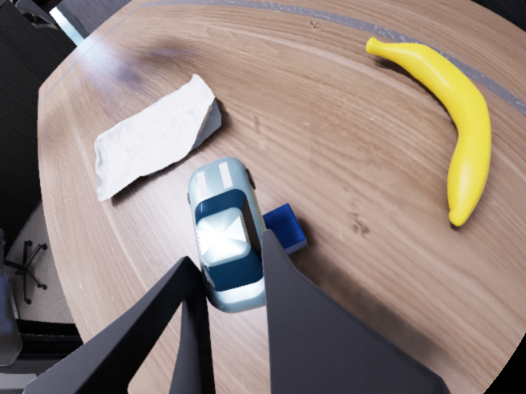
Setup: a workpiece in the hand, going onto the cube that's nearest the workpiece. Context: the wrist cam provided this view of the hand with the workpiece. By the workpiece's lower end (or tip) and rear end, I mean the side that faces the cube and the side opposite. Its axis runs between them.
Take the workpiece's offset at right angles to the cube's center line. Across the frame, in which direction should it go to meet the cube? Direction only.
right
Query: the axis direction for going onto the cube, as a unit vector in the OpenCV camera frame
[0.37, 0.45, 0.81]
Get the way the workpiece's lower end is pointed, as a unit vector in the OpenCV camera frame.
[0.37, 0.49, 0.79]
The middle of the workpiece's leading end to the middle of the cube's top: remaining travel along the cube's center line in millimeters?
34 mm
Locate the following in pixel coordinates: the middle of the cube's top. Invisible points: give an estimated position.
[277, 229]
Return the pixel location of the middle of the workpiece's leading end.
[234, 233]
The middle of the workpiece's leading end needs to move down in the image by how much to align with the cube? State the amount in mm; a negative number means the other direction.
-8
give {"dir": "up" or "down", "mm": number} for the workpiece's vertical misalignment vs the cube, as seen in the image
{"dir": "down", "mm": 8}
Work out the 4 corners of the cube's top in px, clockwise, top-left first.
[250, 220], [287, 201], [307, 238], [266, 258]
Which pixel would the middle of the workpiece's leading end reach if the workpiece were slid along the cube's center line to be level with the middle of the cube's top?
[252, 244]
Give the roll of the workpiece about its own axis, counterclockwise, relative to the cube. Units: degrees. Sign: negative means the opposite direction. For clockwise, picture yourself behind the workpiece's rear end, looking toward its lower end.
-6.7
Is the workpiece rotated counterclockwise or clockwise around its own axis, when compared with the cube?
clockwise
